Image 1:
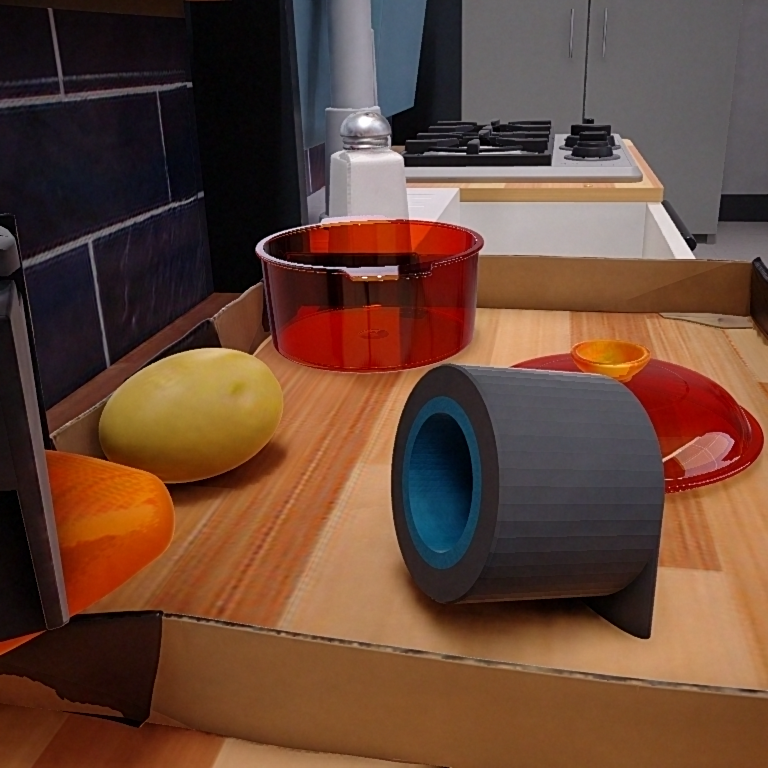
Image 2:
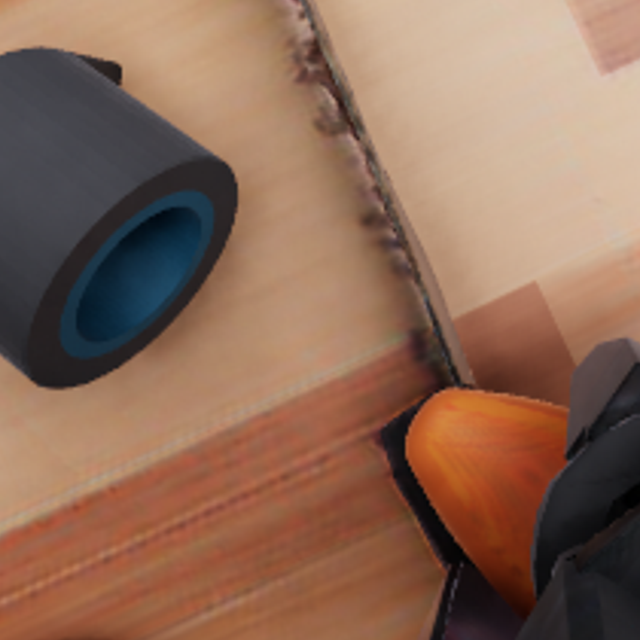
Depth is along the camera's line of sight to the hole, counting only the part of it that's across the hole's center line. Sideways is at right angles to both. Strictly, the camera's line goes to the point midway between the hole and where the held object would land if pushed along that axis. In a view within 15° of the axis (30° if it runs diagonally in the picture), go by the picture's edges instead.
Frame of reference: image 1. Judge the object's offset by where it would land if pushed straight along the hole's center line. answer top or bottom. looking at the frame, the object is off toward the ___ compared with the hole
bottom

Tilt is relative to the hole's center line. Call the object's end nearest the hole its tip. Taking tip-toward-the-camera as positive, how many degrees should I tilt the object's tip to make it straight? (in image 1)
-6 degrees

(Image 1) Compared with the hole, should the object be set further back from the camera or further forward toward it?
Further back

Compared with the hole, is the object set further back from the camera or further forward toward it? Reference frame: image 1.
Further forward

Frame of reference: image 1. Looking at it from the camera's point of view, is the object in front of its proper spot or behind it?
front

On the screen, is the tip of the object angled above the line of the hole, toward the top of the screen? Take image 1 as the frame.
Yes

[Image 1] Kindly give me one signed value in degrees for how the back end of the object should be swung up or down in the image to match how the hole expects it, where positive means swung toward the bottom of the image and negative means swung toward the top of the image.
-11°
